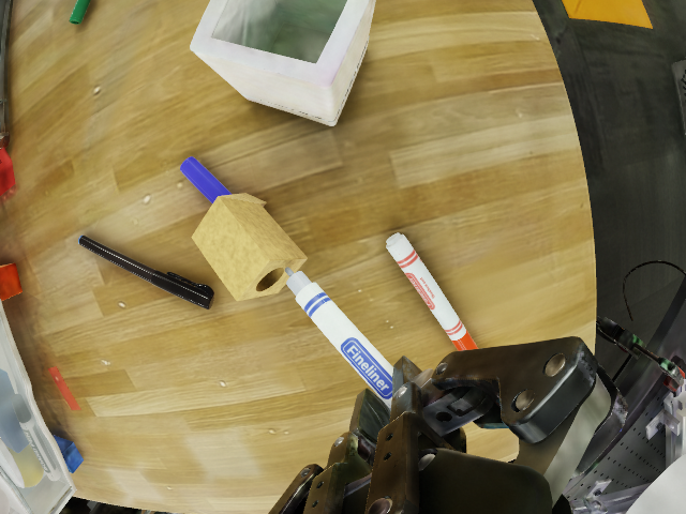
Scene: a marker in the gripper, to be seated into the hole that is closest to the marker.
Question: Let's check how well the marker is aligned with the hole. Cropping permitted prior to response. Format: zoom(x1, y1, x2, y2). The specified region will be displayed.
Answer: zoom(200, 210, 350, 360)
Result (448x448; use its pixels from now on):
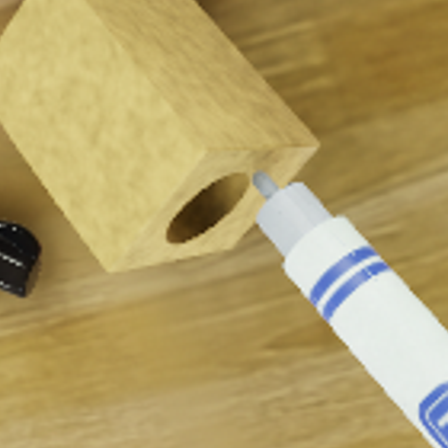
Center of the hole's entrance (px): [208, 208]
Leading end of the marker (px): [255, 173]
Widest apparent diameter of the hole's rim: 105 px
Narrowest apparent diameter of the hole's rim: 36 px
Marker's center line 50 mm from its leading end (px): [435, 382]
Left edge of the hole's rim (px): [168, 243]
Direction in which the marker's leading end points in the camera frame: [-0.65, -0.68, 0.33]
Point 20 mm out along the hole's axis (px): [276, 291]
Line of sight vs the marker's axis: 65°
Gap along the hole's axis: 1 mm
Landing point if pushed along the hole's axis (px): [252, 169]

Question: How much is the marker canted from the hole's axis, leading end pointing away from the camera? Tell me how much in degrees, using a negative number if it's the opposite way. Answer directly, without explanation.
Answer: 5

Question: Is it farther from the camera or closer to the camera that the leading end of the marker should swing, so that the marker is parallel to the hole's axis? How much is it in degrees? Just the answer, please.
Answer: Closer, 5°

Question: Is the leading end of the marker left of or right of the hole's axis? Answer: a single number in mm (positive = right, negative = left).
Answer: 11

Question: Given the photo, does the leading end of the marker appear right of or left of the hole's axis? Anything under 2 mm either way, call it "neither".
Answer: Right
